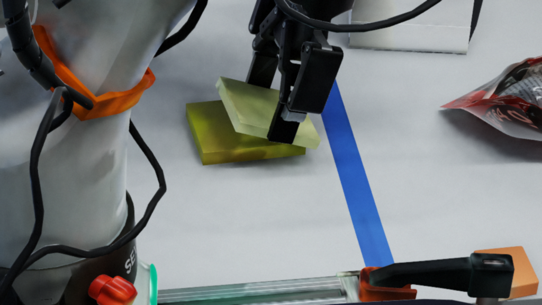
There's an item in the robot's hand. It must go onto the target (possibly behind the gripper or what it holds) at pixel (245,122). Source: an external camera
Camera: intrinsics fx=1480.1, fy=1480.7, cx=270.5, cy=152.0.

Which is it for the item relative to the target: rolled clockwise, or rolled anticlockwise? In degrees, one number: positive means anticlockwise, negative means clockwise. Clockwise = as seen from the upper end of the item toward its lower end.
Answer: 0

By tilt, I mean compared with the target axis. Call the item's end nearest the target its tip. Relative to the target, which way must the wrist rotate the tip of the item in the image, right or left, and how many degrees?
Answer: Right, 20 degrees

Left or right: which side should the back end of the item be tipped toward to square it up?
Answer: Left

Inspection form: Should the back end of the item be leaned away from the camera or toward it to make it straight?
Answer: The back end should be leaned 8° toward the camera.

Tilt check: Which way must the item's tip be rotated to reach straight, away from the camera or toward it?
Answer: The tip must be rotated 8° away from the camera.

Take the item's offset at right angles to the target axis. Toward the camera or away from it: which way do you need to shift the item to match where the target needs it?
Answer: Away

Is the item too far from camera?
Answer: No
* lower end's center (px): x=265, y=117
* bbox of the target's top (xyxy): [185, 93, 307, 153]
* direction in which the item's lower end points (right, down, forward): [-0.38, 0.82, 0.43]
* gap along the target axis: 17 mm
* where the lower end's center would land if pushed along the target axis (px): x=264, y=133
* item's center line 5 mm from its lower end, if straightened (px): x=265, y=112
